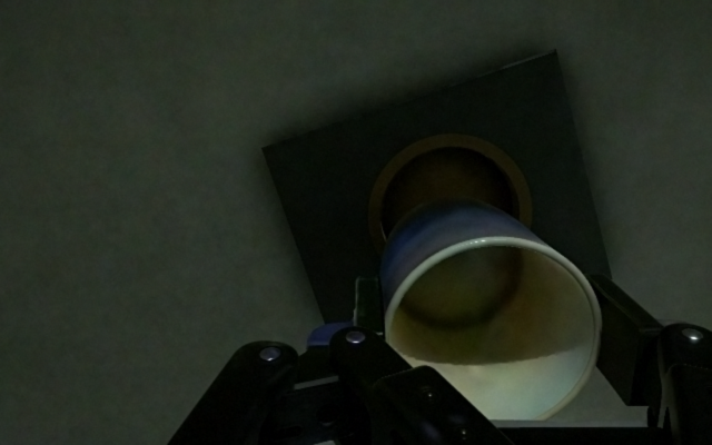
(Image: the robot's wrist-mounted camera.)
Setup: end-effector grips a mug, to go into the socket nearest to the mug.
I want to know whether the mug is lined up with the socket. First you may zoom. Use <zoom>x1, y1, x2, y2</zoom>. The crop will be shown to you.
<zoom>330, 40, 680, 390</zoom>
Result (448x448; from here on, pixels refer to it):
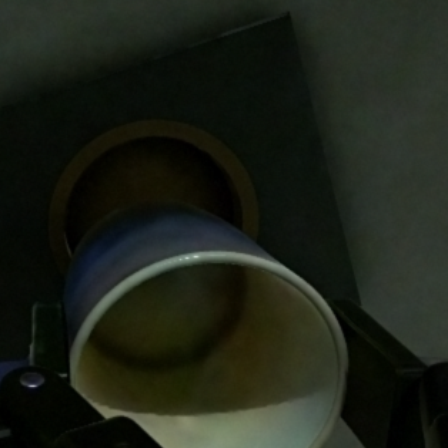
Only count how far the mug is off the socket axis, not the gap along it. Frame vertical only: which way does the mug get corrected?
Toward the top
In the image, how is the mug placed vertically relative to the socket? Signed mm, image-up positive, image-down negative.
-13 mm
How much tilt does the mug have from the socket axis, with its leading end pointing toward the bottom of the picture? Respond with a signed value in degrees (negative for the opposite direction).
-4
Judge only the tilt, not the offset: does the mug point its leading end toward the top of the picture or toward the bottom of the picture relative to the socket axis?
up
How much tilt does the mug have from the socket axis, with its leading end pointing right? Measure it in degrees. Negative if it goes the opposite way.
-2
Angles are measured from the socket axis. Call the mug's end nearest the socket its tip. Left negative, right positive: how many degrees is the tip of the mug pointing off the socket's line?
-2°
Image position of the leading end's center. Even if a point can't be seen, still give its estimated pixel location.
(153, 282)
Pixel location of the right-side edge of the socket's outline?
(242, 226)
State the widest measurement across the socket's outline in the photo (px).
180 px
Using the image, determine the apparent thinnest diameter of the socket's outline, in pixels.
171 px
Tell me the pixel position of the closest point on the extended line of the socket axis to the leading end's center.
(165, 243)
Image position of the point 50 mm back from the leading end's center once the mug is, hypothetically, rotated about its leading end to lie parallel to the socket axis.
(182, 340)
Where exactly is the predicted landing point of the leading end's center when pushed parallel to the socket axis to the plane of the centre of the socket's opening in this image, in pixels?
(142, 260)
